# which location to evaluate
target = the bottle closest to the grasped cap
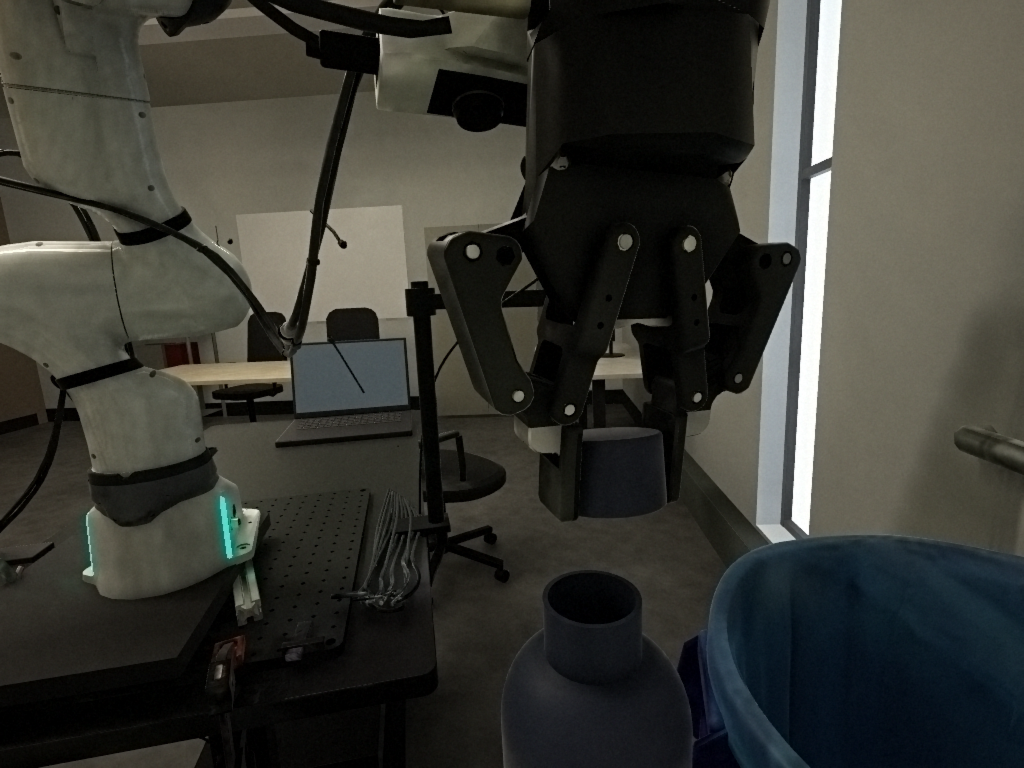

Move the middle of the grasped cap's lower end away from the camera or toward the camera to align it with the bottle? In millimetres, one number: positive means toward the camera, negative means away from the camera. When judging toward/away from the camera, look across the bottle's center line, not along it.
20.7
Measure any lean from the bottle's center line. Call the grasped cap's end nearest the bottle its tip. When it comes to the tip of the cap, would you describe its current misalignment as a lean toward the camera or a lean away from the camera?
Toward
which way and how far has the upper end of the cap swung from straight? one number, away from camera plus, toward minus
+9°
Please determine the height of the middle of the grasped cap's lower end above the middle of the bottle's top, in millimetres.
27.4 mm
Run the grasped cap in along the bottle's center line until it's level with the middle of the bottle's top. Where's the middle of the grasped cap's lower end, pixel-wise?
(612, 567)
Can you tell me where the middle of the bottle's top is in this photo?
(591, 596)
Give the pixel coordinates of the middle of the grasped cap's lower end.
(611, 504)
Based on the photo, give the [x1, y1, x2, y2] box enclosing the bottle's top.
[542, 570, 642, 628]
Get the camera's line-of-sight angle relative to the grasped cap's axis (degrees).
75 degrees
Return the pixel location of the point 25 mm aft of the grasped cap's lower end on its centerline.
(607, 441)
